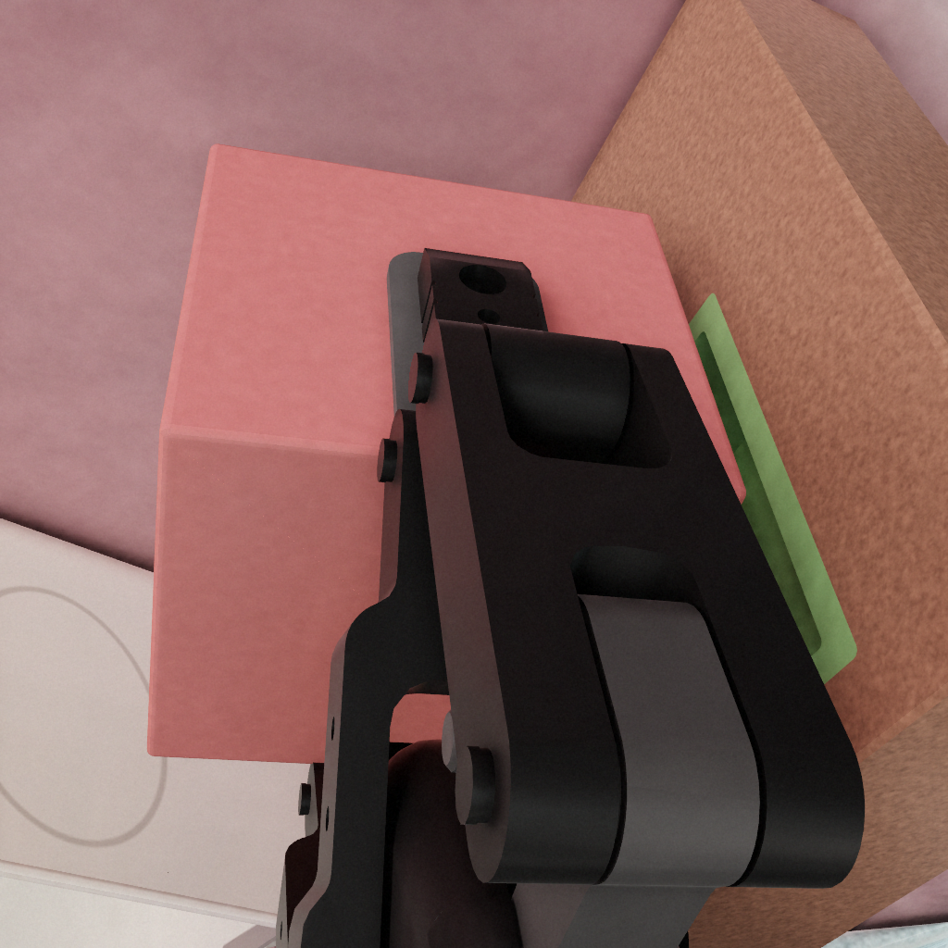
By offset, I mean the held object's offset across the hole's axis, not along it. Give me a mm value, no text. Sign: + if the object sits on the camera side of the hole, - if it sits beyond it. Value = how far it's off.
3

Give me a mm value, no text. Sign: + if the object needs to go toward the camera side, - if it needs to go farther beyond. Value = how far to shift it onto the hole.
-3

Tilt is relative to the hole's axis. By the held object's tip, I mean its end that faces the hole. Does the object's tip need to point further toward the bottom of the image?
Yes

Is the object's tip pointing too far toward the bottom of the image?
No

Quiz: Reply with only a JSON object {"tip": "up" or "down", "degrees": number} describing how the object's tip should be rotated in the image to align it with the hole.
{"tip": "down", "degrees": 7}

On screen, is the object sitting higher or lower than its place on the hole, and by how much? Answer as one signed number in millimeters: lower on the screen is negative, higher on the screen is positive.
+17 mm

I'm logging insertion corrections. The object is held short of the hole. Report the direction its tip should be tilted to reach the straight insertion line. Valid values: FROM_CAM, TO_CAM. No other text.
FROM_CAM

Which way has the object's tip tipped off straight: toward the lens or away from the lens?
Toward the lens, by 9°.
